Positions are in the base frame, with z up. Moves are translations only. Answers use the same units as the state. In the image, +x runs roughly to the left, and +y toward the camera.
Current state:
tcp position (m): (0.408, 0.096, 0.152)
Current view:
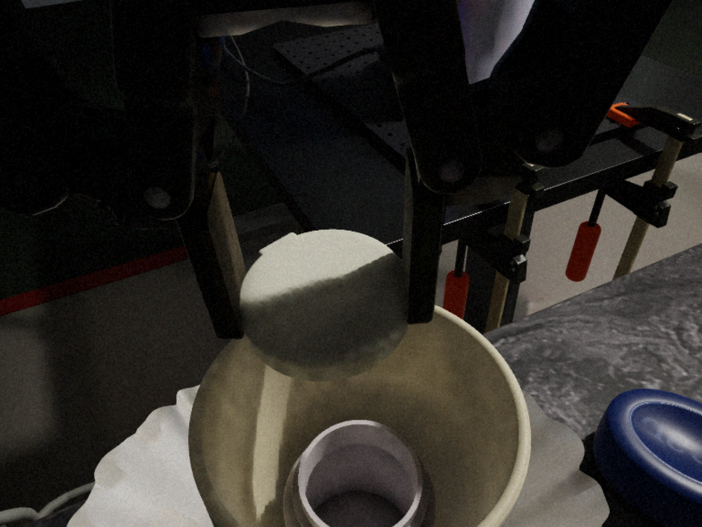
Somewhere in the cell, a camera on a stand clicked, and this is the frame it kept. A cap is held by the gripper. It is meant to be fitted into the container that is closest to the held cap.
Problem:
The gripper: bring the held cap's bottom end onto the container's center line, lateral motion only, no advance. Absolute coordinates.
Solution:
(0.402, 0.114, 0.152)
